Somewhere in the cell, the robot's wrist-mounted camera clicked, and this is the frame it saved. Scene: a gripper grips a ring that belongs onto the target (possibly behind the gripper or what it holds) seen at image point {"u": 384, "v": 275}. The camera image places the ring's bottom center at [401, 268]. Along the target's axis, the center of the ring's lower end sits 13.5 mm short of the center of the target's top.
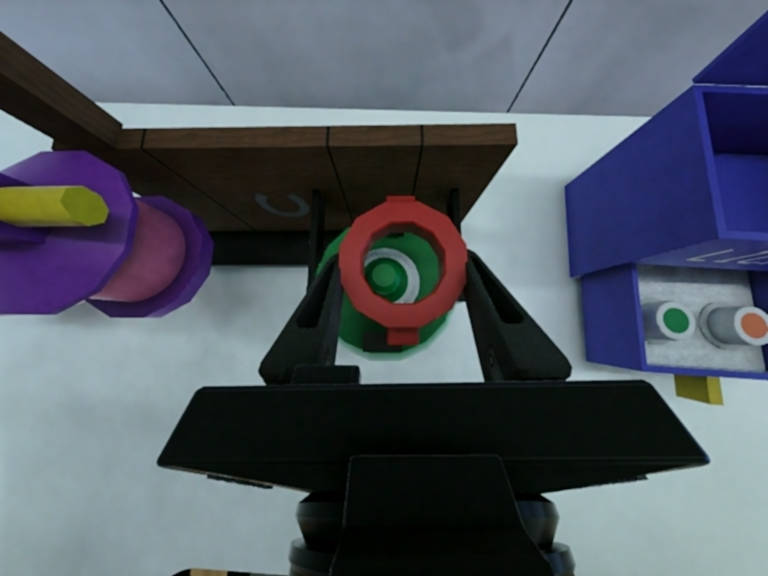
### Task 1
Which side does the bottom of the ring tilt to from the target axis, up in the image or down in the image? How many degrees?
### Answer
1° up
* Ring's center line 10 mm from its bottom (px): [402, 263]
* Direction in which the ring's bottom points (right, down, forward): [0.02, 0.14, 0.99]
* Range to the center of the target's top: 13.9 cm
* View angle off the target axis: 12°
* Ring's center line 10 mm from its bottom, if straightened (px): [402, 263]
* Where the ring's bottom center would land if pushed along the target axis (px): [400, 273]
